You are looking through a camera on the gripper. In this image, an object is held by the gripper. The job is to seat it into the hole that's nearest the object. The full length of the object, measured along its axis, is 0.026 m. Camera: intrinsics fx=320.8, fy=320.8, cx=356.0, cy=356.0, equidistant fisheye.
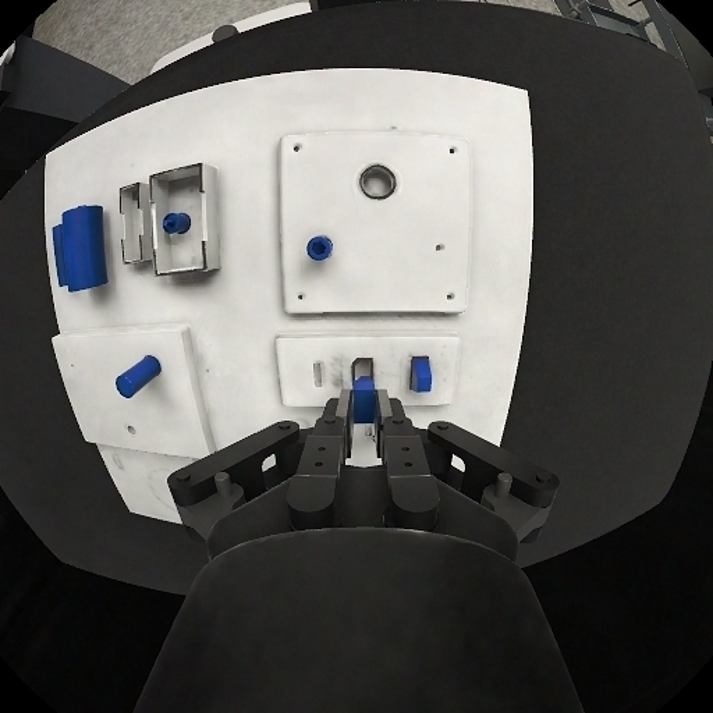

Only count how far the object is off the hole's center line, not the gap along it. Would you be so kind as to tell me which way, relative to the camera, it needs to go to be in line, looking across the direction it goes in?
Toward the camera
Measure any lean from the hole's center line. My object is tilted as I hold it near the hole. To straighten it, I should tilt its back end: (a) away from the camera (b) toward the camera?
a
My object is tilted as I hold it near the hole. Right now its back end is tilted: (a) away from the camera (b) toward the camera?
b
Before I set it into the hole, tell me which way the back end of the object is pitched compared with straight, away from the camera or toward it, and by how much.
Toward the camera by 4°
